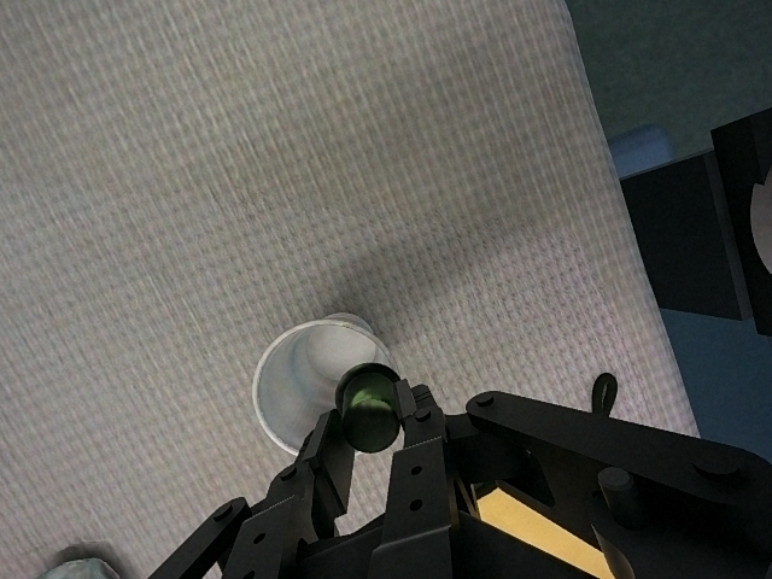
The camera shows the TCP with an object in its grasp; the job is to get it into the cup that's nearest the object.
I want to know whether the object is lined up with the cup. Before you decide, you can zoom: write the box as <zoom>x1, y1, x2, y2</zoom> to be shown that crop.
<zoom>160, 249, 490, 579</zoom>
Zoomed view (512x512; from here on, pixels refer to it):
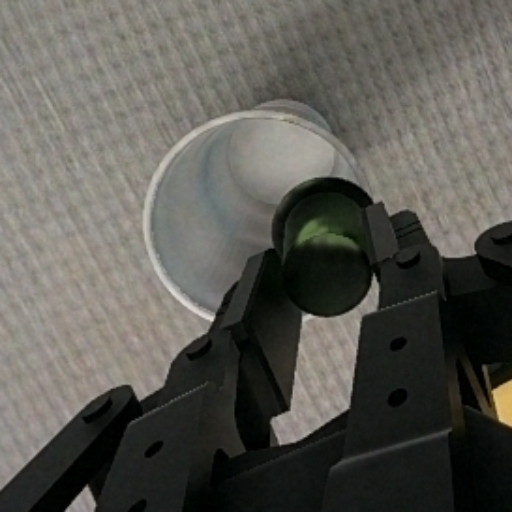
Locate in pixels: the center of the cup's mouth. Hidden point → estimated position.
(260, 224)
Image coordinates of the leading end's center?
(326, 229)
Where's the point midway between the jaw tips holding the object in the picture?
(331, 269)
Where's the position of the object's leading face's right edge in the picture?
(380, 235)
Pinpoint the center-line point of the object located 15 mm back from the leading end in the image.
(327, 251)
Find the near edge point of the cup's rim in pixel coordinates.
(275, 119)
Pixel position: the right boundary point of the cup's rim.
(365, 237)
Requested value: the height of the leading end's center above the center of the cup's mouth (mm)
3.9
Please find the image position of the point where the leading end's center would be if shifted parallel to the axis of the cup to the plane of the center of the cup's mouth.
(326, 223)
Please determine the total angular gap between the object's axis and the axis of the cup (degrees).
0
